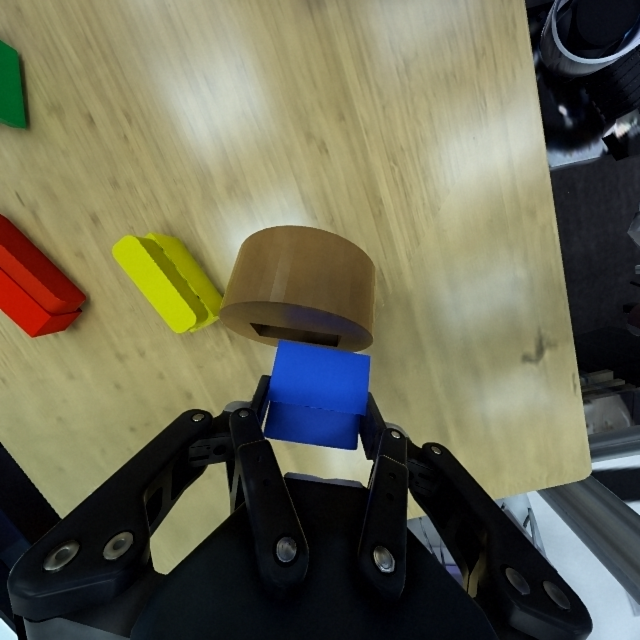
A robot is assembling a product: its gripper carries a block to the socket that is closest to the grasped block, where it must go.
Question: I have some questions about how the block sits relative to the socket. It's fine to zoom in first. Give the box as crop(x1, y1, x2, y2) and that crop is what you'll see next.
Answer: crop(180, 280, 480, 580)
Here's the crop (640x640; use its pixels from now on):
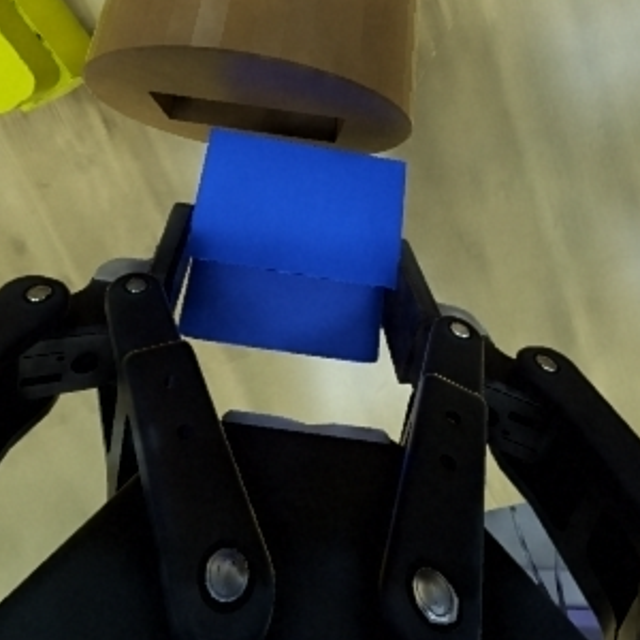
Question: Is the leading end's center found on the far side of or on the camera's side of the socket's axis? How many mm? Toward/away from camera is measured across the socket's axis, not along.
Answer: Hard to tell from this view: somewhere between 4 mm to the camera's side and 7 mm to the far side. A closer look or another angle would help.
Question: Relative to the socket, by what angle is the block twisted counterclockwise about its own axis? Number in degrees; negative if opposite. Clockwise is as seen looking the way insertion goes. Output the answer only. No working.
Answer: -5
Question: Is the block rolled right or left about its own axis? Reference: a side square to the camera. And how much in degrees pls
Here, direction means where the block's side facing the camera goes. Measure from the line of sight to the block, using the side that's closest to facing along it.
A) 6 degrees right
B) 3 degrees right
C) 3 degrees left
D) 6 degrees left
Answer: A
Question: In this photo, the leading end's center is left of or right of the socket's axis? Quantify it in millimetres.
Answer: Right, 21 mm
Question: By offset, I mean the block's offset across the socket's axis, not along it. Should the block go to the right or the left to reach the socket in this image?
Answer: The left
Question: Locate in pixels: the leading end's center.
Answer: (304, 154)
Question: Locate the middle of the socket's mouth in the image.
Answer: (249, 119)
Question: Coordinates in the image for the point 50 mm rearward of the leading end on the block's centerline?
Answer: (281, 312)
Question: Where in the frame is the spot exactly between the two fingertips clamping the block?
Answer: (288, 241)
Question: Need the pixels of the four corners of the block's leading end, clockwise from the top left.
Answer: (211, 127), (407, 161), (379, 176), (215, 147)
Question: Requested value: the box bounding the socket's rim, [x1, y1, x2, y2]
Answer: [146, 90, 346, 143]
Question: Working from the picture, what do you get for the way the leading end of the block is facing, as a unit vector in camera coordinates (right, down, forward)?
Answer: [0.15, -0.93, 0.35]
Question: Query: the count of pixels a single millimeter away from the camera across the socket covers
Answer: 0.8
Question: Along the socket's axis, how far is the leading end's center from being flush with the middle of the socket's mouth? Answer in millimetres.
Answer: 9 mm
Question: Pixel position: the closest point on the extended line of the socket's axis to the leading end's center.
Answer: (244, 144)
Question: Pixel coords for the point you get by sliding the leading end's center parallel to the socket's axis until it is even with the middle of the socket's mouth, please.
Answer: (307, 129)
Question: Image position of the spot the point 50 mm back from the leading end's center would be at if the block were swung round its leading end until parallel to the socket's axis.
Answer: (282, 312)
